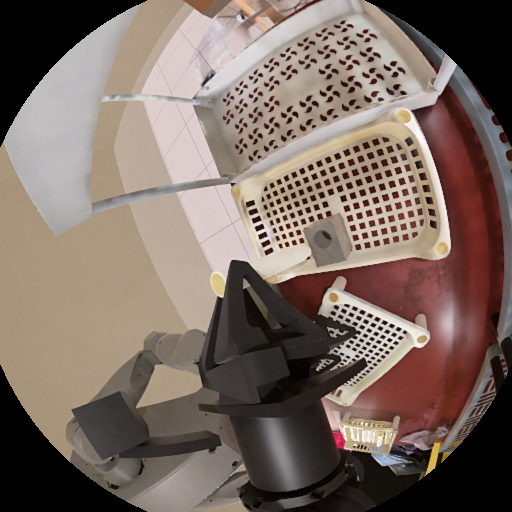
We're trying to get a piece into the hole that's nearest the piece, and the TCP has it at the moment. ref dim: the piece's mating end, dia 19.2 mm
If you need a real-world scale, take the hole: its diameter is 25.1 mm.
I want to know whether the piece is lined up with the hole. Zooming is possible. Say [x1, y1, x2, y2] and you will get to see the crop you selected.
[250, 190, 350, 290]
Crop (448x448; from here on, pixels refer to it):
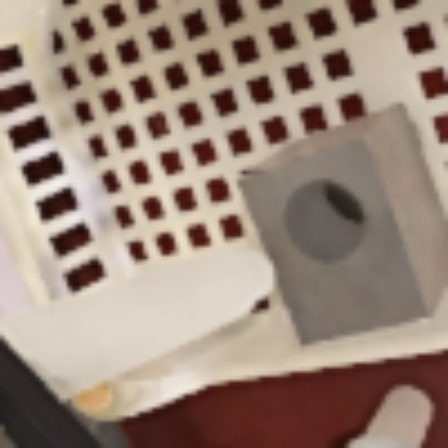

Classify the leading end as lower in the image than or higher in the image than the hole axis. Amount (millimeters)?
14.8 mm lower

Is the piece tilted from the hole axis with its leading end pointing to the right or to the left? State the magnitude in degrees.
5 deg right

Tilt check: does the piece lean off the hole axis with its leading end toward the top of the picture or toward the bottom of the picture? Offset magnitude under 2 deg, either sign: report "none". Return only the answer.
down

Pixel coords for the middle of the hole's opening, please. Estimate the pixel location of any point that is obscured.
[324, 222]

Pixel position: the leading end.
[251, 274]

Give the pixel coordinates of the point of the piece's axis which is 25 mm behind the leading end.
[211, 290]

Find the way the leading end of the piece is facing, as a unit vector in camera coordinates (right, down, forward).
[0.64, -0.19, 0.74]

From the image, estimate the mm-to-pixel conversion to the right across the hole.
3.3

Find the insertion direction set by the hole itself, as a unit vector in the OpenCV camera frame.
[0.59, -0.37, 0.72]

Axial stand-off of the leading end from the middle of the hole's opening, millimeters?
Hard to tell from this far: probably 0 to 20 mm. A closer look would help.
